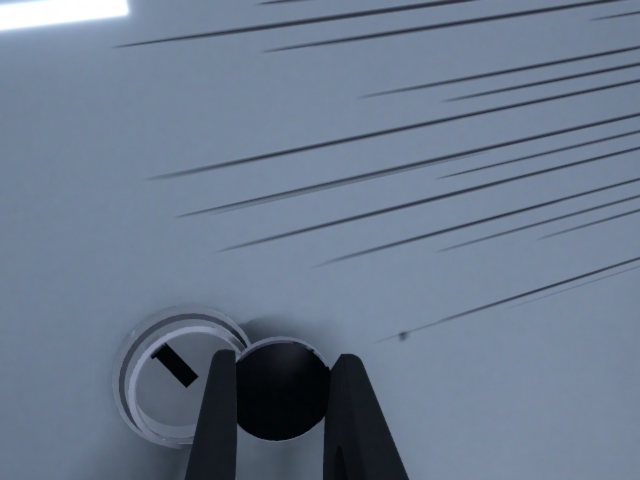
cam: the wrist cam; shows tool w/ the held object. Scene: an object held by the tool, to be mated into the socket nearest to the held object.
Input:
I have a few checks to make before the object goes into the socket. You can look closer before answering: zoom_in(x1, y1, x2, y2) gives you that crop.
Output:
zoom_in(60, 110, 430, 480)
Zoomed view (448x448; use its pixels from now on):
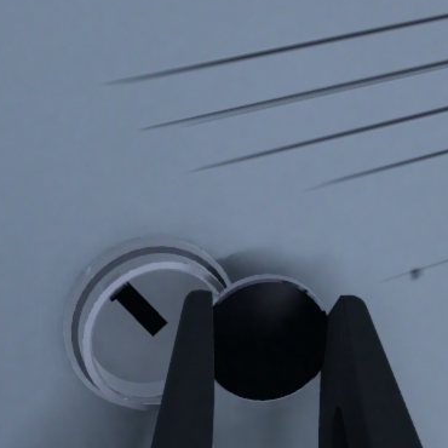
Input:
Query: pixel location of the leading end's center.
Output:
[264, 333]
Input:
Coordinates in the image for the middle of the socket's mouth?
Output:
[162, 336]
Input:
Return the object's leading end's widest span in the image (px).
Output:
130 px
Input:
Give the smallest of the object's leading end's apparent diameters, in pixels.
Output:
119 px
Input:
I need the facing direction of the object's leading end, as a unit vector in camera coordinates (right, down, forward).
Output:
[-0.17, -0.21, 0.96]
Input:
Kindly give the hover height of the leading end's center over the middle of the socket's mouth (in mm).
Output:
13.6 mm
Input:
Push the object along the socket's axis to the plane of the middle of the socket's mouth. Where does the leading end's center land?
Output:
[238, 305]
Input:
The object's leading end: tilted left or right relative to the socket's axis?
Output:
right
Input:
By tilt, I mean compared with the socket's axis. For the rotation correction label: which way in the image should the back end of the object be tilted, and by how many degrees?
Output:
Right, 12°
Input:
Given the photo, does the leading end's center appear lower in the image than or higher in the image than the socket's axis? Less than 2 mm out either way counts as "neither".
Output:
higher
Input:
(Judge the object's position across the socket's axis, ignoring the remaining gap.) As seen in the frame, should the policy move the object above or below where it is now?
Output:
Below
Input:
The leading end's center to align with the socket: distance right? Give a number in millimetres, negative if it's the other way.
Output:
-13.0
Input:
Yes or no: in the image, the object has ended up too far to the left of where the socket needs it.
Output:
No
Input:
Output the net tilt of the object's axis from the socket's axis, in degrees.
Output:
13 degrees
